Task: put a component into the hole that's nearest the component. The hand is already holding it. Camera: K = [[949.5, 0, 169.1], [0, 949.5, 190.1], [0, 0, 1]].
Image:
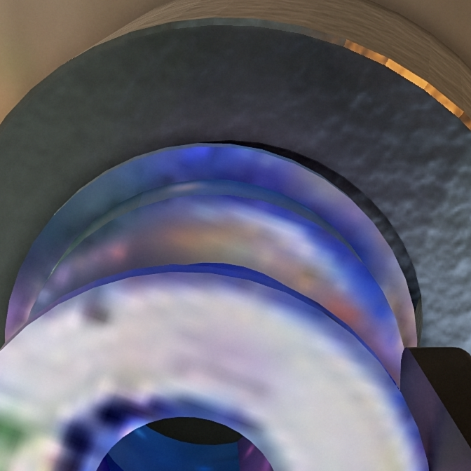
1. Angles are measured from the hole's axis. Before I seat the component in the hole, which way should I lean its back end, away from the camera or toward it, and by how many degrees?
Away from the camera, by 16 degrees.
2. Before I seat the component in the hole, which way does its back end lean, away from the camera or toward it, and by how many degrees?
Toward the camera, by 16 degrees.
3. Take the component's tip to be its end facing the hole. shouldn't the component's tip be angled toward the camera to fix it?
yes
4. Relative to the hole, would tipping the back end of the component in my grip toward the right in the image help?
No
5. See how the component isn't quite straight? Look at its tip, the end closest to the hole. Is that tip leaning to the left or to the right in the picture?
Left
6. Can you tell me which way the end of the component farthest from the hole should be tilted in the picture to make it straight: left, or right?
Left
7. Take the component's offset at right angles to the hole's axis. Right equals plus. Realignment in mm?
2.1 mm
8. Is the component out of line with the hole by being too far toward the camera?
Yes
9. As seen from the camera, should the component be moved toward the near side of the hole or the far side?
far
